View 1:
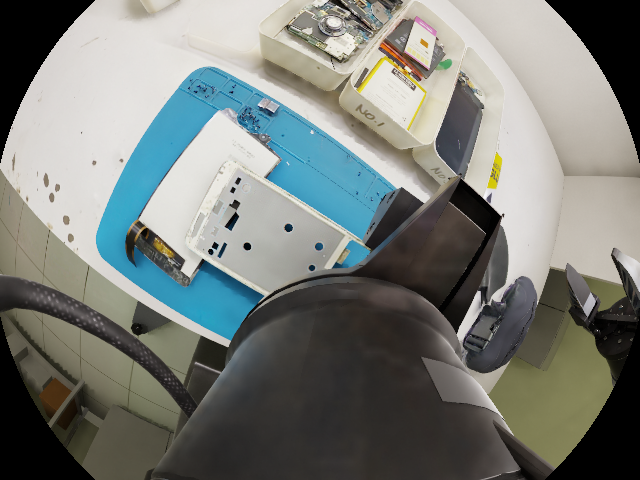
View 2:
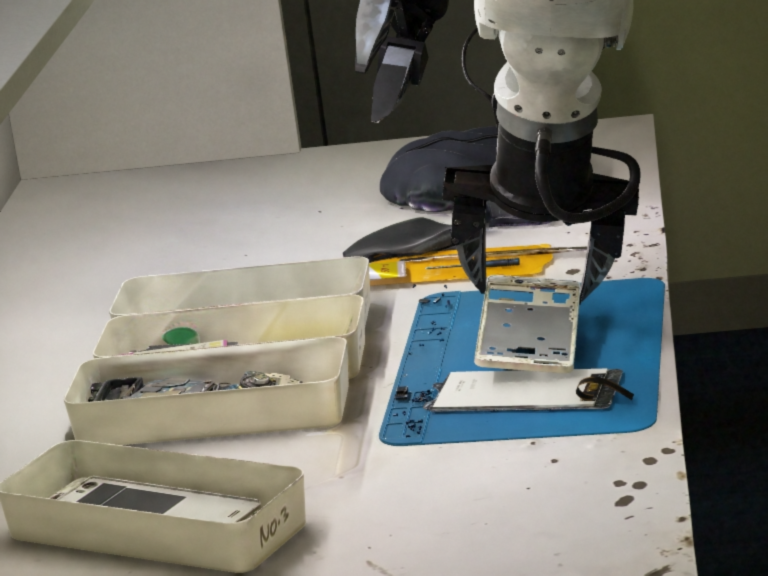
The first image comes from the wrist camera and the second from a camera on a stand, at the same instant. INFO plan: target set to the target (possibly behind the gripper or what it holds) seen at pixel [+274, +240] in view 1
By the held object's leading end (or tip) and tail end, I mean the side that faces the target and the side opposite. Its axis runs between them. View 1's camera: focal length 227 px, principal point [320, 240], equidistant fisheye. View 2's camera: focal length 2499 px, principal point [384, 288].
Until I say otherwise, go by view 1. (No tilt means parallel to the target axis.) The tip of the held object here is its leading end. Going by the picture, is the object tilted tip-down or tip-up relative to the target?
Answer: tip-up

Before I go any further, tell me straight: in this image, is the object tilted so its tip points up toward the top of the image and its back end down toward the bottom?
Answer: Yes

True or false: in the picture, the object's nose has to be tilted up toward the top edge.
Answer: False

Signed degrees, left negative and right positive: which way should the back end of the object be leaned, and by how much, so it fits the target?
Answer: +9°

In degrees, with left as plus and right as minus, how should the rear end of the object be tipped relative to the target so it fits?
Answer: -9°

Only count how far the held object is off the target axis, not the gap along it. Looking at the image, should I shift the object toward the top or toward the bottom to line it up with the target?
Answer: Shift it toward the top of the image.

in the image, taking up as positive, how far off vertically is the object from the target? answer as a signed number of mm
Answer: -7 mm

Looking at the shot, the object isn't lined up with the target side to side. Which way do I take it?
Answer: Left
